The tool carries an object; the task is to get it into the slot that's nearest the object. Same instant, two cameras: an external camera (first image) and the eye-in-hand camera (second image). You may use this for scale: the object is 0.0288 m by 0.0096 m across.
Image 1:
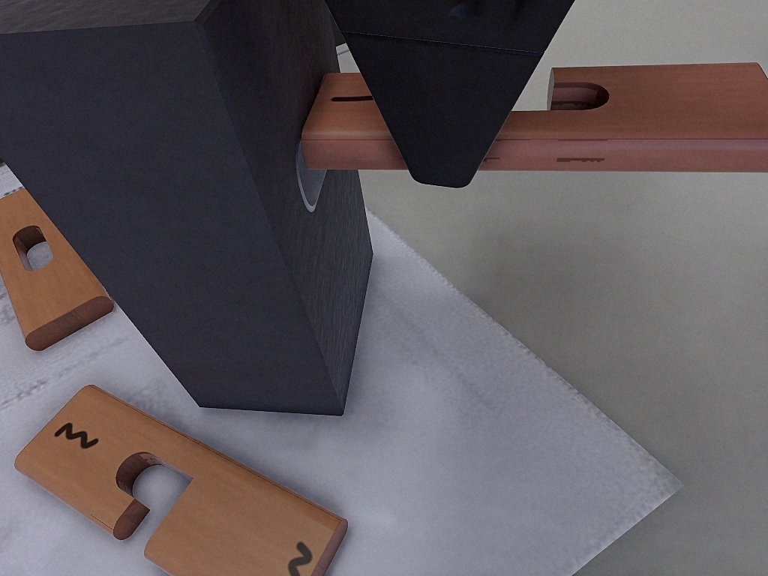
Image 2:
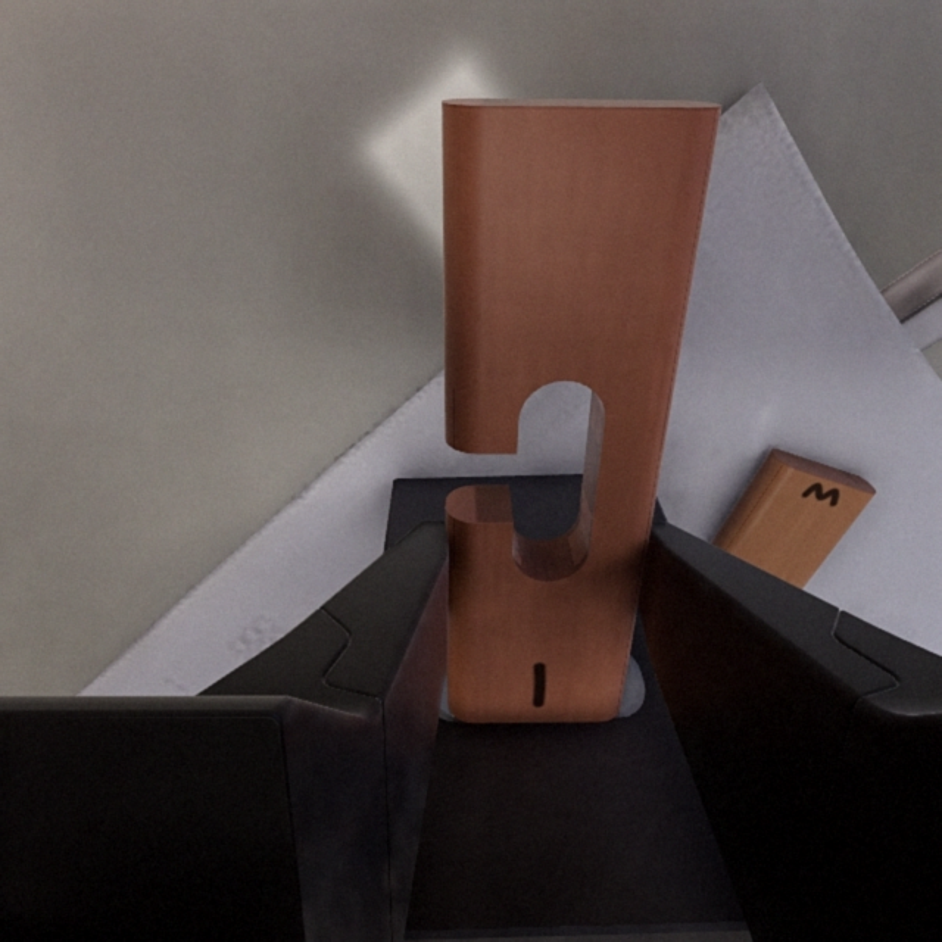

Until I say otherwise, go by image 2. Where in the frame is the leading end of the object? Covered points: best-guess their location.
(533, 699)
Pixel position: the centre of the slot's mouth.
(533, 679)
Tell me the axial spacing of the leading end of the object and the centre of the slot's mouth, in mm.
1.0 mm
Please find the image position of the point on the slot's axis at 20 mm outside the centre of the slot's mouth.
(536, 591)
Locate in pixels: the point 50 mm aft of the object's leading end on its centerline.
(554, 434)
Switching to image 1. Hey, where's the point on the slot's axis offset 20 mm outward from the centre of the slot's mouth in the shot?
(406, 138)
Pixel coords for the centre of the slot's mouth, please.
(319, 140)
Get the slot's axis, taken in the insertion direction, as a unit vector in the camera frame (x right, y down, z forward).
[-0.99, -0.02, 0.16]
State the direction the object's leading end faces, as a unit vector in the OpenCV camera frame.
[-0.98, -0.05, 0.18]
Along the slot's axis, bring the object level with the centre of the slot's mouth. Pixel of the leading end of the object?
(315, 119)
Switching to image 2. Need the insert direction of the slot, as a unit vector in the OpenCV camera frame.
[0.02, 0.85, 0.52]
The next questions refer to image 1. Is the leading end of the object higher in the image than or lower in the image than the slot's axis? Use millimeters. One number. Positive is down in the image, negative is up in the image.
-4.5
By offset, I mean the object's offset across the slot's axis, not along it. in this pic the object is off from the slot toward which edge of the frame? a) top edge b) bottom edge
a
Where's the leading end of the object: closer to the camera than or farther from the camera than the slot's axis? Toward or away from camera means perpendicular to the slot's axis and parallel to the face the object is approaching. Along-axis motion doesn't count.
Closer
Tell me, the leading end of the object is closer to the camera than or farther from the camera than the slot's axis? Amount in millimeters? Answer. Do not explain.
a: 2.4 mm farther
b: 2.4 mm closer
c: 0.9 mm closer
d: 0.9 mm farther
b
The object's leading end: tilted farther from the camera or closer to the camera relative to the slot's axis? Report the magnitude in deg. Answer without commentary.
Farther, 1°
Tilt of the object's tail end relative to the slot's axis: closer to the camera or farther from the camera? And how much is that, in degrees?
Closer, 1°
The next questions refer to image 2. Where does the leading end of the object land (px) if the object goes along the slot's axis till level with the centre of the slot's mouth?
(533, 703)
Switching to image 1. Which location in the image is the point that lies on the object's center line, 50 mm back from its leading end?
(553, 117)
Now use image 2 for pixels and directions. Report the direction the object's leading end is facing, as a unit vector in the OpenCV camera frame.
[-0.01, 0.86, 0.51]
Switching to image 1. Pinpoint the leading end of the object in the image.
(319, 119)
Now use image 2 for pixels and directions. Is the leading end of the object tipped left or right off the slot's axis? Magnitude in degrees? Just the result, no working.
Left, 2°
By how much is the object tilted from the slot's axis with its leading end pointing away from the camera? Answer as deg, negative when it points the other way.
-1
